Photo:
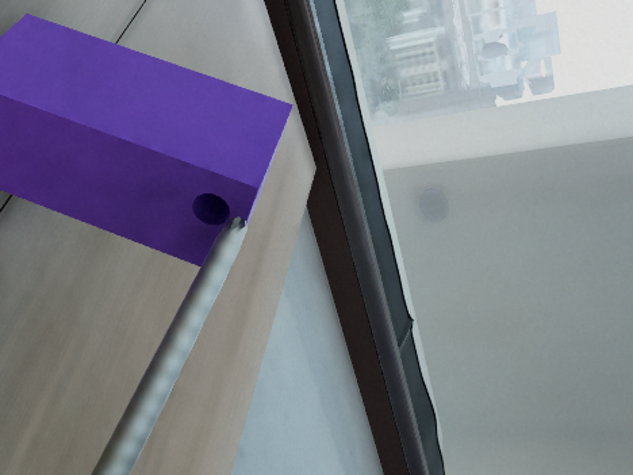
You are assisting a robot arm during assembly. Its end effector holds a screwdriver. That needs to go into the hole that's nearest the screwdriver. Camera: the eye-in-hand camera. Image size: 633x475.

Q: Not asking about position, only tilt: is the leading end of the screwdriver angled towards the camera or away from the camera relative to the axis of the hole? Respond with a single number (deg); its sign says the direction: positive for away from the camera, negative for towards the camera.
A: -2
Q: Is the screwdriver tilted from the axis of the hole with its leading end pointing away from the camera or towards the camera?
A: Towards
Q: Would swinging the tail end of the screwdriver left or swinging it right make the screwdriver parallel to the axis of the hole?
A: Right
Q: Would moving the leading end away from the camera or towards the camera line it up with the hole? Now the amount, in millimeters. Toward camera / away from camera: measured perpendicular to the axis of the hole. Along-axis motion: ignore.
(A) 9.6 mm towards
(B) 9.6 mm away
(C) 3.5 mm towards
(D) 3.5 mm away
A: D
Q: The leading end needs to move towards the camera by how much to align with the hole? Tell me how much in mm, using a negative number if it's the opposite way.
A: -3.5
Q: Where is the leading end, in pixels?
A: (240, 219)
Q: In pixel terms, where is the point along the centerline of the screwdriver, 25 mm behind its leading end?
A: (198, 301)
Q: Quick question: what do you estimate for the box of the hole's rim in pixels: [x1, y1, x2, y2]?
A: [192, 193, 229, 225]
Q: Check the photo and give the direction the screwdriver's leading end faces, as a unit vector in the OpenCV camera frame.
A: [0.41, -0.61, 0.68]
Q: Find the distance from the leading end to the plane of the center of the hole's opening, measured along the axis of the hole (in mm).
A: 3.4
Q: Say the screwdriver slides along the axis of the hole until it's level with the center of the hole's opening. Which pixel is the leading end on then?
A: (244, 209)
